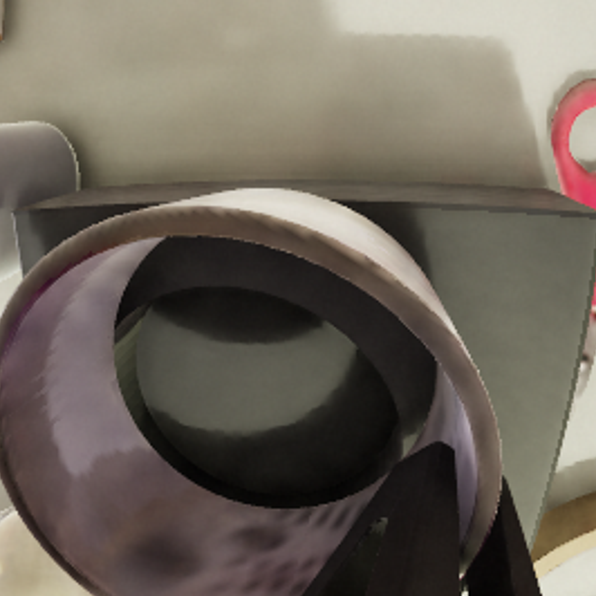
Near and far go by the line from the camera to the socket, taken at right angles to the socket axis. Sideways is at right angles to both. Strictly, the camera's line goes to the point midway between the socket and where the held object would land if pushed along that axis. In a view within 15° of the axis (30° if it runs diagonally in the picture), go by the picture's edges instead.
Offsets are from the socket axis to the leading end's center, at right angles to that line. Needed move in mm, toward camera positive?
-24.2 mm
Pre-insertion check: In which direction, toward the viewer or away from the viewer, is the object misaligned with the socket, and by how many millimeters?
Toward the viewer, 24.2 mm
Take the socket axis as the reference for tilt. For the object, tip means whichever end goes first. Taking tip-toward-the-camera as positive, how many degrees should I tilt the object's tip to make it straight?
5 degrees
